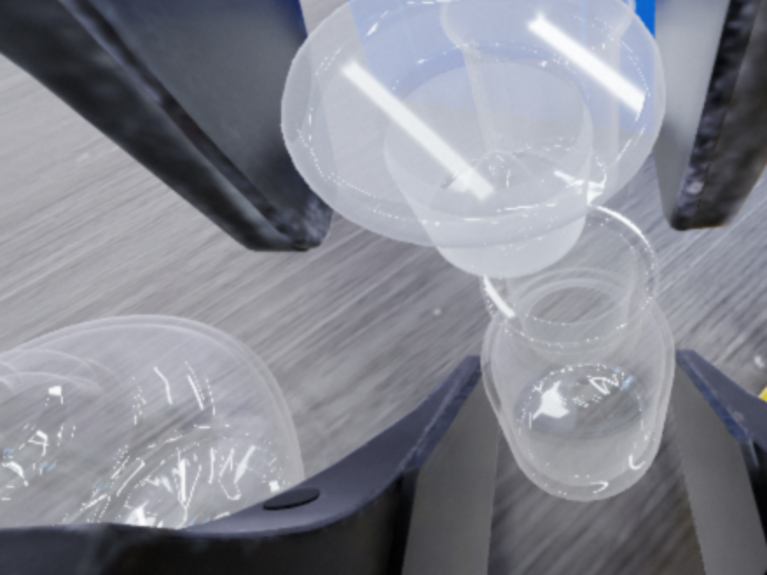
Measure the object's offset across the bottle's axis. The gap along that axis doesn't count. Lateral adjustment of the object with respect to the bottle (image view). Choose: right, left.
Right
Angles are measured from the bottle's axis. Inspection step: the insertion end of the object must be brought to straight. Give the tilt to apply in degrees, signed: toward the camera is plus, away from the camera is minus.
5°
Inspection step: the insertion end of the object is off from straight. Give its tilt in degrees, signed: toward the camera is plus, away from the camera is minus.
-5°
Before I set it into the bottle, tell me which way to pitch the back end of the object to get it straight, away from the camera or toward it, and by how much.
Away from the camera by 5°
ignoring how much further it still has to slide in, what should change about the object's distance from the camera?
make it farther
